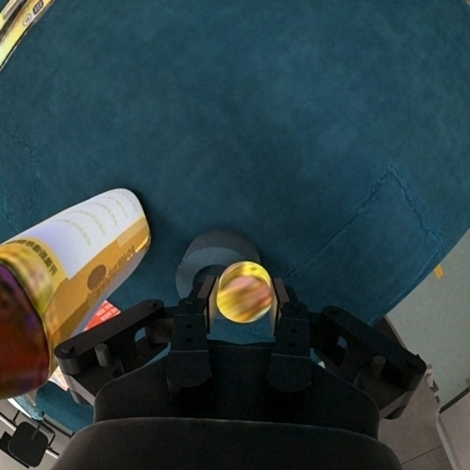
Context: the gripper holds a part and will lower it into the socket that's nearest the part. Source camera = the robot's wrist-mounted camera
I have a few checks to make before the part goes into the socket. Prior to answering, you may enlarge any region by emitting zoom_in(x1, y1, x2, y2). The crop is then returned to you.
zoom_in(180, 190, 360, 370)
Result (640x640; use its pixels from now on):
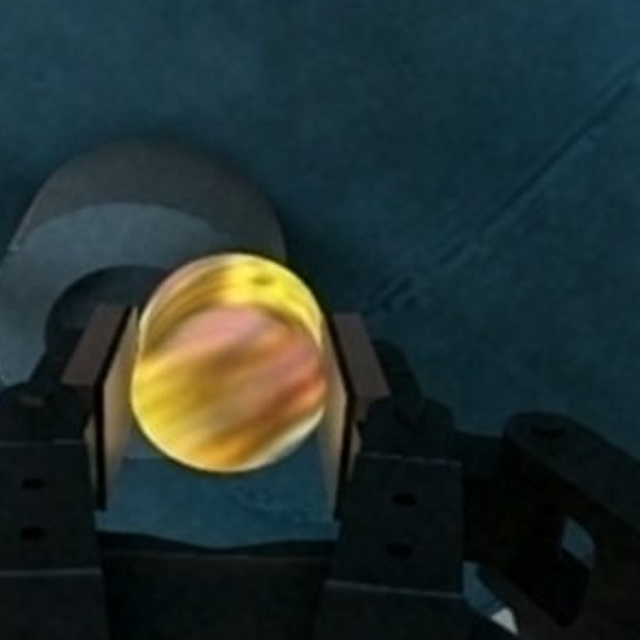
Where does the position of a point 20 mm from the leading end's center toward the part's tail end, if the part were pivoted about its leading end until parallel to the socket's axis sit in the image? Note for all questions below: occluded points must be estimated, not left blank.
(227, 400)
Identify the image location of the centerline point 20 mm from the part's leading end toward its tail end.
(226, 391)
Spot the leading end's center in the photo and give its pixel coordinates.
(230, 335)
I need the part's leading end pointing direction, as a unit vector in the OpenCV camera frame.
[0.07, -0.29, 0.96]
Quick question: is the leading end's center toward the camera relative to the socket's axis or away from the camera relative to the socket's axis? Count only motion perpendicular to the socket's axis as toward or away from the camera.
Toward
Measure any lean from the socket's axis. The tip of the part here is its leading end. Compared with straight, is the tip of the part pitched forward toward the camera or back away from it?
The tip is pitched back away from the camera.
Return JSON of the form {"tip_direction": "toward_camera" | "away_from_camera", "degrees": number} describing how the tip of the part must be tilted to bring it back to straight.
{"tip_direction": "toward_camera", "degrees": 5.3}
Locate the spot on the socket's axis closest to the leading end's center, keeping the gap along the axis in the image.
(126, 381)
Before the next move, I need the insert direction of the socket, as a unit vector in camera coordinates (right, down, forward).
[0.06, -0.38, 0.93]
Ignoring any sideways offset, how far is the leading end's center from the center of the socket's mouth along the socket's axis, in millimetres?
13.1 mm
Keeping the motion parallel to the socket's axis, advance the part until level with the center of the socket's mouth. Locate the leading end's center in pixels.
(231, 300)
